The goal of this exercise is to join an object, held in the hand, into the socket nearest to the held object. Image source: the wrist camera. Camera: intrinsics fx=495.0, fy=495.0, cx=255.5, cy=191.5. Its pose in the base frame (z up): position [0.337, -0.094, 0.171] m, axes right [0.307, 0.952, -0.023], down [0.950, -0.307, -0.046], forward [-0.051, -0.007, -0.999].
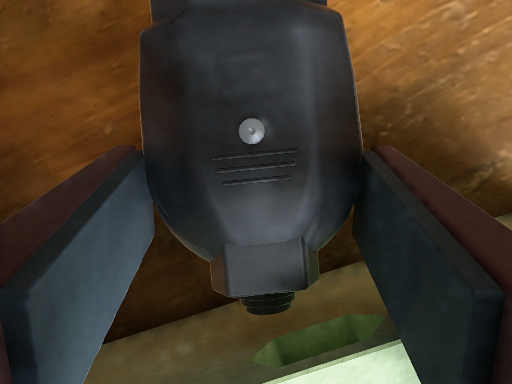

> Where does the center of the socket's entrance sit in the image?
(317, 338)
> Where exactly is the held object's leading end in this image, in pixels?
(268, 308)
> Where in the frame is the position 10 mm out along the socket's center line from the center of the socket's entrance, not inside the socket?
(300, 286)
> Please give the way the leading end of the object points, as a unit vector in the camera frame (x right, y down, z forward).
[0.10, 0.99, 0.05]
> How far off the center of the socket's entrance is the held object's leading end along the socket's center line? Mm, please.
6 mm
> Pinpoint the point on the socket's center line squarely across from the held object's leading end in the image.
(307, 307)
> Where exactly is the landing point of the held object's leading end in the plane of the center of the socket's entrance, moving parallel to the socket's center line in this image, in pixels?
(277, 336)
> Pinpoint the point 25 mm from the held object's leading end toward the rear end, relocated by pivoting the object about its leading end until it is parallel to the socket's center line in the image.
(232, 195)
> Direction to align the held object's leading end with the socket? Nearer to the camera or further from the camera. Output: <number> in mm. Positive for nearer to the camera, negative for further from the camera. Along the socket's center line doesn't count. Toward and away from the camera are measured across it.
11
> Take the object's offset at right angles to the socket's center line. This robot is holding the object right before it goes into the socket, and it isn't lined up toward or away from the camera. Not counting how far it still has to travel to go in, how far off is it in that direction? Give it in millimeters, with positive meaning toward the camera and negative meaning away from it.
-11 mm
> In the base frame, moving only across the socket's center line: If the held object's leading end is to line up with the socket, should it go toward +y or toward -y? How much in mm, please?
+y, 8 mm
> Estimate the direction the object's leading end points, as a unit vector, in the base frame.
[0.97, -0.21, -0.10]
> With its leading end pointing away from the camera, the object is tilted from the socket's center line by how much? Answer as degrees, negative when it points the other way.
6
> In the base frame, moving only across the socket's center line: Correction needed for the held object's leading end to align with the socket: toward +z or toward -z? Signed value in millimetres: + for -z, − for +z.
-11
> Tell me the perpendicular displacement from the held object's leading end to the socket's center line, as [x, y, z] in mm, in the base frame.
[0.0, 7.5, 11.1]
